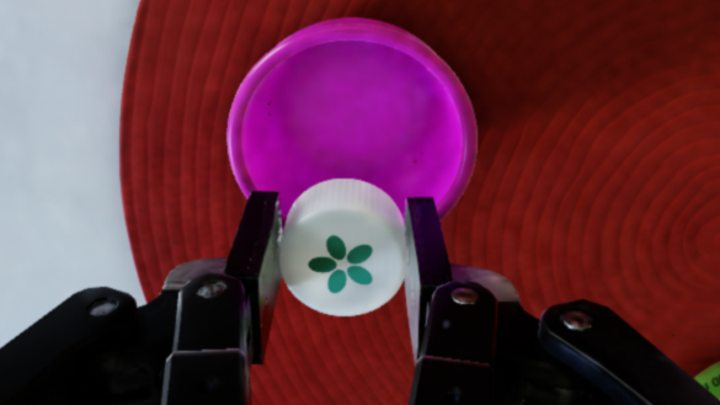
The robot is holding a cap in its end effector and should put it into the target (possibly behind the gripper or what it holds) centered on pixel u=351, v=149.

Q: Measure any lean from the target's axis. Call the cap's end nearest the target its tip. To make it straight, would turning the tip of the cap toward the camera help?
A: Yes

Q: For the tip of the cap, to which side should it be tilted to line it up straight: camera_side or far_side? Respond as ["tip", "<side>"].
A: ["tip", "camera_side"]

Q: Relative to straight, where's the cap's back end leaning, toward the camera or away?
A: It's leaning toward the camera.

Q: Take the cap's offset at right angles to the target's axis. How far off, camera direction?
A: 21.6 mm too far from the camera.
